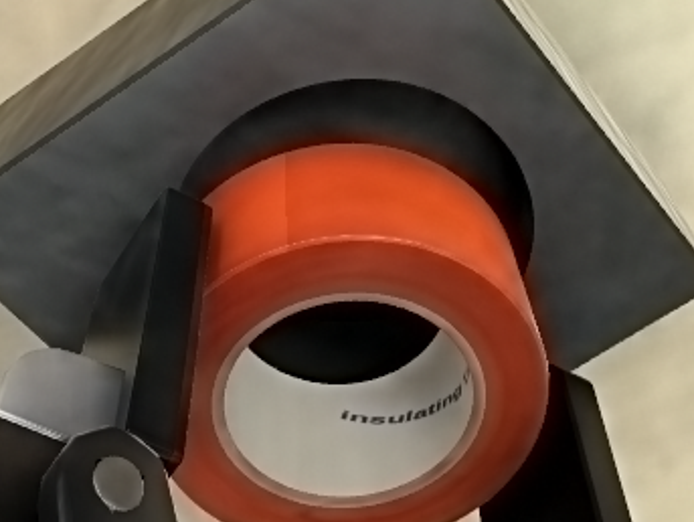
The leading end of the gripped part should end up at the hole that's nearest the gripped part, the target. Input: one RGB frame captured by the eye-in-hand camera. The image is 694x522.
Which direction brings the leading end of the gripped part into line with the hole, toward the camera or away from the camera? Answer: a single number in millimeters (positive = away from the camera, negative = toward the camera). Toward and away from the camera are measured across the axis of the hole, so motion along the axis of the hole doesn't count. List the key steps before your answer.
Leading end at (339, 295), hole at (354, 238)
Gap along the axis ≈ 3.9 mm
Pushed straight in, it lands at (338, 276)
Its miss has a component of 36.1 px away from the camera
Scale that way ≈ 5.48 px/mm
Offset = 36.1 / 5.48 = 6.6 mm
Answer: -6.6

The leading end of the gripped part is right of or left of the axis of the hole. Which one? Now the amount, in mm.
left, 3.0 mm

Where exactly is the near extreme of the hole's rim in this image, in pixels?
(340, 79)

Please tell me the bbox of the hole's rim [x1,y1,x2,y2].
[171, 80, 534, 379]

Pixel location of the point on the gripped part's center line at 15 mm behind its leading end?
(347, 377)

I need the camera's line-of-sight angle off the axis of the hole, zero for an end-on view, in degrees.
40°

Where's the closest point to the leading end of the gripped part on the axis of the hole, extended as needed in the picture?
(356, 257)

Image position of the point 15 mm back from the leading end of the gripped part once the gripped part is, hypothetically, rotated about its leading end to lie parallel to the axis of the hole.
(346, 378)

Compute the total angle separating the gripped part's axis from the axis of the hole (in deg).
1°
